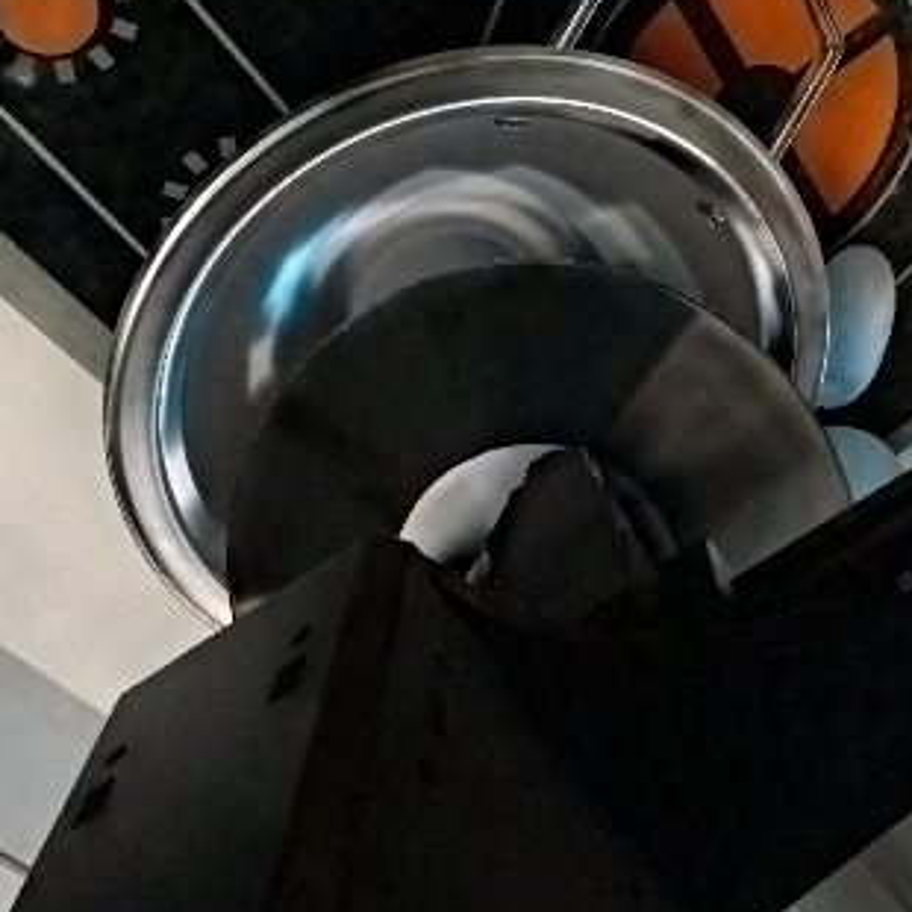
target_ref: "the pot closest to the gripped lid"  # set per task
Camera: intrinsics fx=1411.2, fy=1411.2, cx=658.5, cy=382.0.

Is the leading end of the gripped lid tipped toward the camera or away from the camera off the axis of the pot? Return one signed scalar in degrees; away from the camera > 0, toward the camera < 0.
31

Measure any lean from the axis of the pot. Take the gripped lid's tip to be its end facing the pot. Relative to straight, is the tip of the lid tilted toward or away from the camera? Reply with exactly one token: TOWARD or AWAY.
AWAY

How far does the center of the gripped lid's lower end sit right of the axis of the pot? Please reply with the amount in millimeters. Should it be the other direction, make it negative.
-4.7

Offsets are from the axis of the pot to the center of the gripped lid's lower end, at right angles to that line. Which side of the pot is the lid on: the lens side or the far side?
the far side

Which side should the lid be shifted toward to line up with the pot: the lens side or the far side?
the lens side
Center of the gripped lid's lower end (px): [541, 578]
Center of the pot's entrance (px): [500, 407]
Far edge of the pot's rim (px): [595, 615]
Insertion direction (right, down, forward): [-0.34, -0.50, 0.79]
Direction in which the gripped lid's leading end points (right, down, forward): [0.06, -0.14, 0.99]
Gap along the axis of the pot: 24.4 mm
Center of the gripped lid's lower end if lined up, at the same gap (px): [549, 508]
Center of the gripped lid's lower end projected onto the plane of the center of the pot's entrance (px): [494, 473]
